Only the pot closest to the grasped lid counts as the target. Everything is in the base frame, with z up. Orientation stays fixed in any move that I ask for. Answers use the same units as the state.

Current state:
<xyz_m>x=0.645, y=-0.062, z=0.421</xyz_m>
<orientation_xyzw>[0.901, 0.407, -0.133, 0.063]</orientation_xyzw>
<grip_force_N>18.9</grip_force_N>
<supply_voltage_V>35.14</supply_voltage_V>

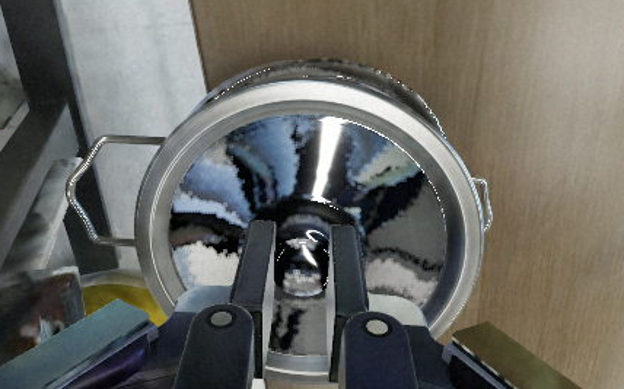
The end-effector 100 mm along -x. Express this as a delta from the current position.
x=-0.100, y=0.000, z=0.000

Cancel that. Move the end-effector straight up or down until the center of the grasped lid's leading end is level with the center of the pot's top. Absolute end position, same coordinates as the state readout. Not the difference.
x=0.645, y=-0.062, z=0.406
